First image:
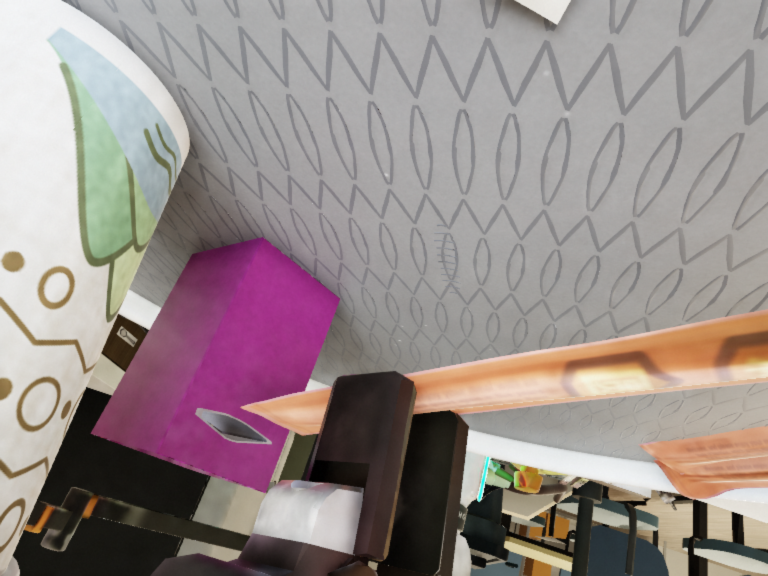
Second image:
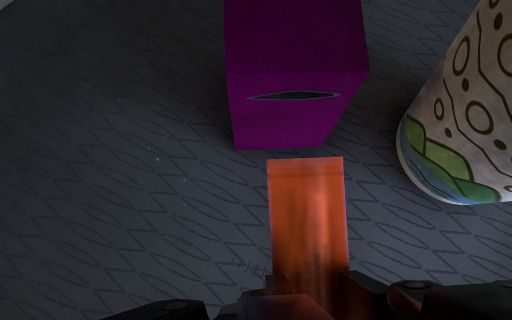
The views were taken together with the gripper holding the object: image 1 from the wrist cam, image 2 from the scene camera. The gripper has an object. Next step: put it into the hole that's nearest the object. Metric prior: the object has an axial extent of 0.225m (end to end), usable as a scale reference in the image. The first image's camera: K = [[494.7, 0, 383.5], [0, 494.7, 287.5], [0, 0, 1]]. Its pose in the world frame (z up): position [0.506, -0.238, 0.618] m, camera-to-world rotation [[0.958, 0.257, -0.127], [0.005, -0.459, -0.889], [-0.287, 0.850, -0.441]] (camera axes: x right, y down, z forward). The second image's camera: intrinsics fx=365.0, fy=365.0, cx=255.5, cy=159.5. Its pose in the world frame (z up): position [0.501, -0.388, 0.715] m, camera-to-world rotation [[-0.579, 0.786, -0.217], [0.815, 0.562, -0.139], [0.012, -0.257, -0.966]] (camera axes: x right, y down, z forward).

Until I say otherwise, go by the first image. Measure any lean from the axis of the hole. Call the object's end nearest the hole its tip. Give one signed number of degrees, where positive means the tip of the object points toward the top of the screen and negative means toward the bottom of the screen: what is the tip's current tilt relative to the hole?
-11

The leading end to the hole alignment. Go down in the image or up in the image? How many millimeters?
down, 4.6 mm

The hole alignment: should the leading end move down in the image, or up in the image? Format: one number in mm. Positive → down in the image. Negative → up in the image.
4.6

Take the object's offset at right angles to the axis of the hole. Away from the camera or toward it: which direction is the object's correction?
Away from the camera.

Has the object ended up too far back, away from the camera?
No

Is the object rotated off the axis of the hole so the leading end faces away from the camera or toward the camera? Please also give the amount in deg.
toward, 2°

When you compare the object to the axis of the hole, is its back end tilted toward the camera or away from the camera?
away
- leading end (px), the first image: [272, 421]
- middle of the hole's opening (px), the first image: [235, 430]
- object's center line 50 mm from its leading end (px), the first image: [406, 402]
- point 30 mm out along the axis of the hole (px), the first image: [292, 441]
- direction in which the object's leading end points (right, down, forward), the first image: [-0.80, 0.25, 0.55]
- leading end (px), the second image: [304, 157]
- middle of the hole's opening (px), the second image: [292, 95]
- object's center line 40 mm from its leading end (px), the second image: [311, 277]
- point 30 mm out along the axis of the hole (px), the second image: [299, 180]
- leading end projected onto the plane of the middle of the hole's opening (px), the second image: [299, 100]
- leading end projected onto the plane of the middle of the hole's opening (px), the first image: [233, 415]

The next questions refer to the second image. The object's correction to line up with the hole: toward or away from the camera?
Toward

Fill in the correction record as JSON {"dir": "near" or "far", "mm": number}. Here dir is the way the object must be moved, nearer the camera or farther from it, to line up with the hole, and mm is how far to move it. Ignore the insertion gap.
{"dir": "near", "mm": 4.5}

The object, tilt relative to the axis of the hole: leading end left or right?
right

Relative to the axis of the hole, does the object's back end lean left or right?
left

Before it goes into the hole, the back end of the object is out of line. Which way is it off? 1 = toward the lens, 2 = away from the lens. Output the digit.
2
